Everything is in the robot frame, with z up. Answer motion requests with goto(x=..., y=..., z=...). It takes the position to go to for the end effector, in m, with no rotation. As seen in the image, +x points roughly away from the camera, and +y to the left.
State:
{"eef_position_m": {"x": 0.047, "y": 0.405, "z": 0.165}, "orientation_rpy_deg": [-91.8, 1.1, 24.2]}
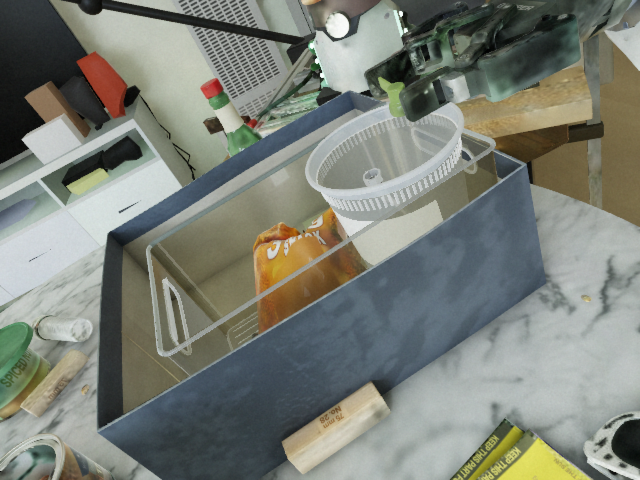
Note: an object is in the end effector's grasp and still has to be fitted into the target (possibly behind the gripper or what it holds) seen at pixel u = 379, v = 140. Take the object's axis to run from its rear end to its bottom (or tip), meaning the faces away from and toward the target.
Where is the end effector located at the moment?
{"x": 0.047, "y": 0.405, "z": 0.165}
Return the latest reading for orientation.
[-91.8, 1.1, 24.2]
